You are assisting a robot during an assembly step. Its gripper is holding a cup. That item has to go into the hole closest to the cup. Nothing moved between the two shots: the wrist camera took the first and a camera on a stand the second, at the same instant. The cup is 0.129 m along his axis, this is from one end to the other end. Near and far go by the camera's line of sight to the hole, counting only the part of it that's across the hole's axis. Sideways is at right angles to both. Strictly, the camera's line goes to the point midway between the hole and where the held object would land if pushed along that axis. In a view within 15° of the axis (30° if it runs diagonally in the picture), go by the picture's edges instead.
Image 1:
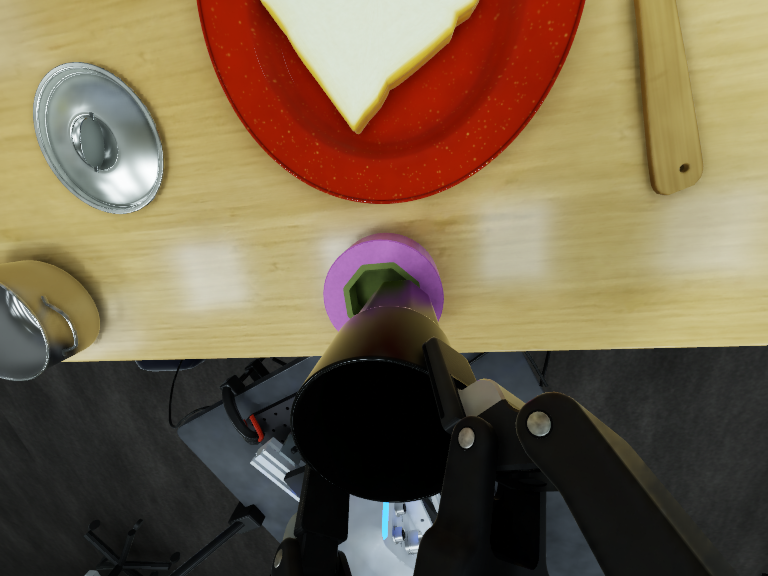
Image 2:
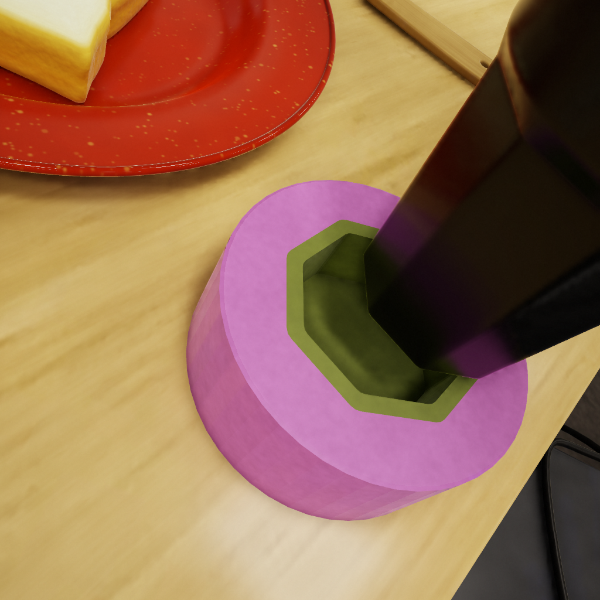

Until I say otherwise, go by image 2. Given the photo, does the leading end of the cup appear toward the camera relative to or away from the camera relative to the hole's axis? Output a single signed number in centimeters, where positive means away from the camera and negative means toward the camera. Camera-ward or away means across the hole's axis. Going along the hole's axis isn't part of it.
1.44

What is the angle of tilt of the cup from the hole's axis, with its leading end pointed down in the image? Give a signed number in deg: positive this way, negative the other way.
0

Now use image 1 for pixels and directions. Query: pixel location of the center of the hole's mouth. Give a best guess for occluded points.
(382, 300)

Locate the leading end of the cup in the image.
(399, 308)

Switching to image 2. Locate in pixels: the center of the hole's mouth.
(387, 313)

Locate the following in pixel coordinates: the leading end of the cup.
(436, 299)

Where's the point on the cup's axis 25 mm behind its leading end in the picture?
(489, 254)

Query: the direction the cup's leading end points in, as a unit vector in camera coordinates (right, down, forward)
[-0.38, 0.49, 0.79]

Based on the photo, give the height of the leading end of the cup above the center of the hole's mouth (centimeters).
0.46

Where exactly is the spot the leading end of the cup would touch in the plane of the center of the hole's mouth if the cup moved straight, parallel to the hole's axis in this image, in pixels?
(428, 307)

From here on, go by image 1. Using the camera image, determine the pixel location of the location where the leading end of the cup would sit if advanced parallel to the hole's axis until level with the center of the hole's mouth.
(399, 306)
